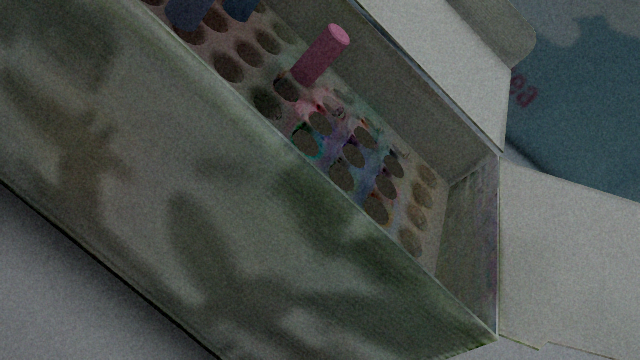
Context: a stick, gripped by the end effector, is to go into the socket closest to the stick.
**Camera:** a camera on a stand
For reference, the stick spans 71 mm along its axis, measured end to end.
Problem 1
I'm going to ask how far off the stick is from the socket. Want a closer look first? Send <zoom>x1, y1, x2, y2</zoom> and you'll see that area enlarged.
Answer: <zoom>130, 0, 230, 100</zoom>
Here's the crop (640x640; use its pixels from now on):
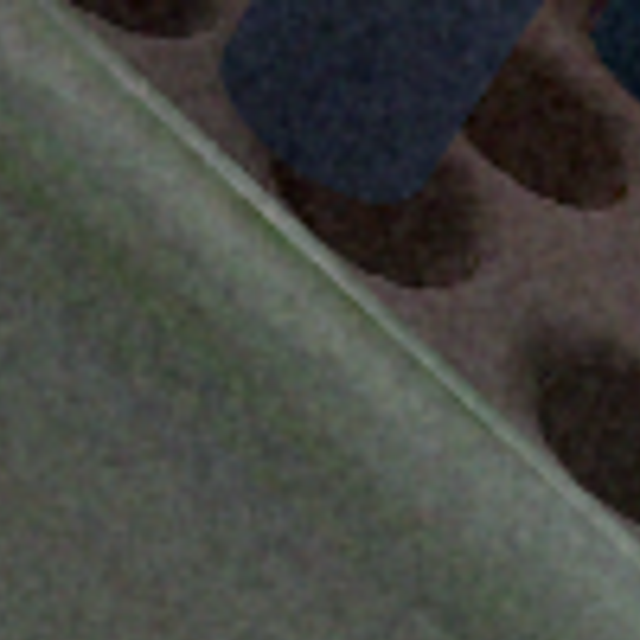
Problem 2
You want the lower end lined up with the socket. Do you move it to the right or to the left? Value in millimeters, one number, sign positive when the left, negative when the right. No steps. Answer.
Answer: -3.2
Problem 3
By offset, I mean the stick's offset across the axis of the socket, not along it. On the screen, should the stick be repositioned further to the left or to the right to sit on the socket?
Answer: It should be repositioned further to the right.
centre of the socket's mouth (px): (377, 205)
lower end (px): (326, 117)
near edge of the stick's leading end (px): (294, 168)
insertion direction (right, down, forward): [-0.61, 0.52, 0.59]
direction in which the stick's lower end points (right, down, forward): [-0.63, 0.52, 0.58]
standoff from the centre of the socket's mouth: 2.0 mm
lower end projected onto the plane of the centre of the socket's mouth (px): (304, 154)
